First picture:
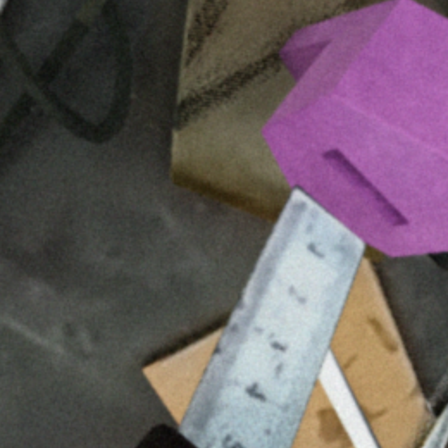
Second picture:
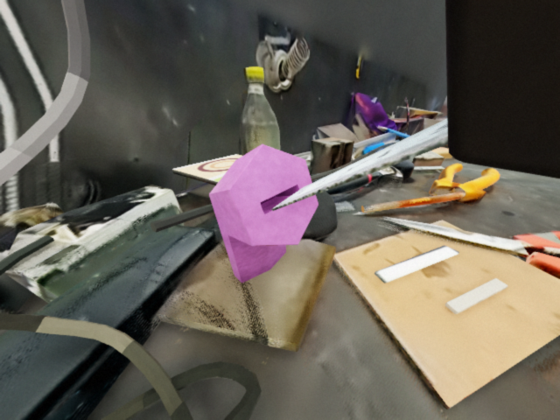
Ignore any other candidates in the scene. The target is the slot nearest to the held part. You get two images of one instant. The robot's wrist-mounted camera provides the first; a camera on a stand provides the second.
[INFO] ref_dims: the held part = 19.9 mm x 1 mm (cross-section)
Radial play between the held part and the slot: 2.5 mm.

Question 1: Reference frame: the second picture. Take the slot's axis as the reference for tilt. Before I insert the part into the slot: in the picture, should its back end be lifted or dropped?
Dropped

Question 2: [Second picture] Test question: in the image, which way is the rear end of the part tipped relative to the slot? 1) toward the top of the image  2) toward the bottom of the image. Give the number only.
1

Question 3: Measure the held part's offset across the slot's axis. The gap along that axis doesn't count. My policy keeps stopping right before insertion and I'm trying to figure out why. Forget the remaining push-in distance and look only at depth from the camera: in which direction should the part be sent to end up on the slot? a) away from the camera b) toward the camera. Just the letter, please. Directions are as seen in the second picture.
a

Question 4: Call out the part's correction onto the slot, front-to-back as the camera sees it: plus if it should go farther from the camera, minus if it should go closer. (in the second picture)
+4.8 mm

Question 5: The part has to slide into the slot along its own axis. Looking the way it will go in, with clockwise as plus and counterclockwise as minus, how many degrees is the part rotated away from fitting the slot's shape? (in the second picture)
-5.6°

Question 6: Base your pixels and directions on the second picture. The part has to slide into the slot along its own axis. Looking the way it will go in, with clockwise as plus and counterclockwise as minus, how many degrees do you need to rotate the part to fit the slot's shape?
+5.6°

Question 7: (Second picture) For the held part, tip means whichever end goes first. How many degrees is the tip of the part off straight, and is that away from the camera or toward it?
3.8°, away from the camera

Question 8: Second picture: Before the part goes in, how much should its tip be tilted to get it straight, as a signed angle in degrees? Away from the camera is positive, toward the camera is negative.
-3.8°
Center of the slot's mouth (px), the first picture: (366, 189)
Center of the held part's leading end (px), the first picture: (332, 213)
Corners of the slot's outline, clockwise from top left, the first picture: (319, 154), (336, 147), (410, 223), (393, 226)
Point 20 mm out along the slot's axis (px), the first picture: (323, 263)
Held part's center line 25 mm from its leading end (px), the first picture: (288, 315)
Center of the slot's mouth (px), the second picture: (282, 198)
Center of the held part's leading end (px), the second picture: (288, 198)
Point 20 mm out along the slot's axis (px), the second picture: (311, 196)
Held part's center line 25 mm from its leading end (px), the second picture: (332, 179)
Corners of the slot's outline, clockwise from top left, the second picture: (259, 202), (297, 184), (301, 194), (264, 214)
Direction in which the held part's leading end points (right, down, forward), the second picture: [-0.50, 0.18, 0.85]
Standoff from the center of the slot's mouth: 10.9 mm
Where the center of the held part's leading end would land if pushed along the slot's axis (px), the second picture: (274, 199)
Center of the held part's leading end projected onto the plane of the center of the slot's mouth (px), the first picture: (356, 174)
